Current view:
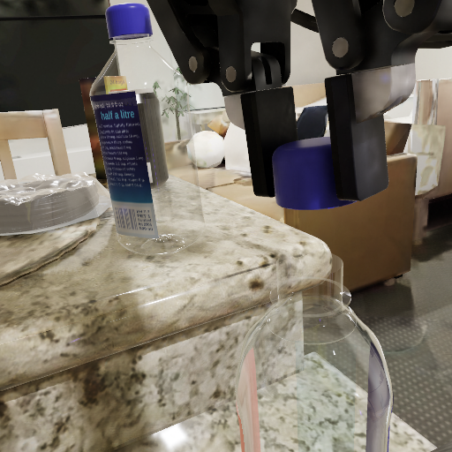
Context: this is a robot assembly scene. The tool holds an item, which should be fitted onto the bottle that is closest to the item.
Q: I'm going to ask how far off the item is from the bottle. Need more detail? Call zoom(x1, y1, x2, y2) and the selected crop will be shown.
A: zoom(192, 60, 452, 320)
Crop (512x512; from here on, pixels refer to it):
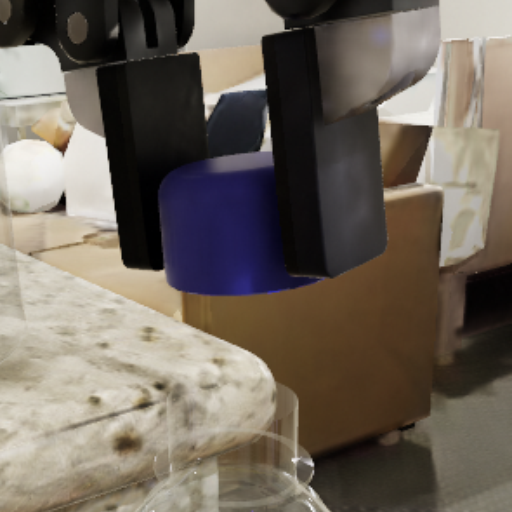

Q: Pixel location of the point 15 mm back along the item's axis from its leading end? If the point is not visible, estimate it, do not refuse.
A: [244, 190]

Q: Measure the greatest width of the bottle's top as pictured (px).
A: 129

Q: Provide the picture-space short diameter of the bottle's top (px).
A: 52

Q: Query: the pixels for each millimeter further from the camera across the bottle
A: 2.0

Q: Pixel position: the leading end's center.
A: [251, 272]

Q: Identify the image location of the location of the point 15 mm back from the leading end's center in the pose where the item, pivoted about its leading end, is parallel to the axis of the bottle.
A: [250, 190]

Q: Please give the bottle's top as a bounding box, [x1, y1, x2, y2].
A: [167, 374, 296, 426]

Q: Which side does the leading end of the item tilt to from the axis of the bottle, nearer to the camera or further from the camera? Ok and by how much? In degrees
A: 1° nearer

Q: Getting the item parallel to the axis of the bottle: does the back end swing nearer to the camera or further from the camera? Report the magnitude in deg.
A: 1° nearer

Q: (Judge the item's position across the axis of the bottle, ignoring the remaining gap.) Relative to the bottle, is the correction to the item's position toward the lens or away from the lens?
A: Away from the lens

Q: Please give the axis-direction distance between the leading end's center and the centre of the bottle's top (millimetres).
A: 26.9

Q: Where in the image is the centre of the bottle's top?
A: [231, 398]

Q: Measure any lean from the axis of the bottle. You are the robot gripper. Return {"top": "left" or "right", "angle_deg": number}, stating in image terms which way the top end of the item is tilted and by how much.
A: {"top": "left", "angle_deg": 4}

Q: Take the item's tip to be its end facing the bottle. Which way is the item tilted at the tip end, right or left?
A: Right

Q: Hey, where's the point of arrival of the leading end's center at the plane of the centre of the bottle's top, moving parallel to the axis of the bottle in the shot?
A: [253, 407]

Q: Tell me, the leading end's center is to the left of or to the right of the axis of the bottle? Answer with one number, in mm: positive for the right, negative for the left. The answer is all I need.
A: 4.3

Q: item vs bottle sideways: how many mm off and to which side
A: 4.3 mm, right

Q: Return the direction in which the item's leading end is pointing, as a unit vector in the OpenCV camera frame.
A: [0.14, 0.95, 0.29]
